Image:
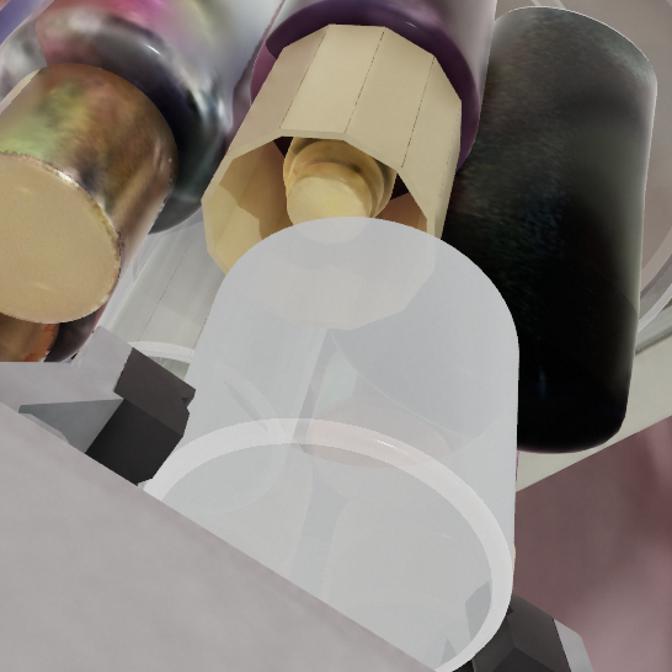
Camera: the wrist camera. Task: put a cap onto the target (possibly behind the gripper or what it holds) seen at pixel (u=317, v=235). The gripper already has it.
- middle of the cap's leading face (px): (362, 350)
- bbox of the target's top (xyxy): [203, 130, 435, 328]
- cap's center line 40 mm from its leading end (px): (321, 537)
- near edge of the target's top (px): (347, 134)
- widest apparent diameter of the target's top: 238 px
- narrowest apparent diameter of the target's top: 192 px
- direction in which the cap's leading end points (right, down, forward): [0.14, -0.56, 0.82]
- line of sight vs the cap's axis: 38°
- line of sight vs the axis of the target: 36°
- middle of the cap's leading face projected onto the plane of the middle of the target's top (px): (390, 247)

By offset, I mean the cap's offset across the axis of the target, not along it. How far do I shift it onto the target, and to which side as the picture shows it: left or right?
13 mm to the left

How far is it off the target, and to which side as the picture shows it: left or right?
13 mm to the right

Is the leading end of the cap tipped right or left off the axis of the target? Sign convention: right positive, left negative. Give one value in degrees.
-2

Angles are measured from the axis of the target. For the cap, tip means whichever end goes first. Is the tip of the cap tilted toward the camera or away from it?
away

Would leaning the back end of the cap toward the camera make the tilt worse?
Yes
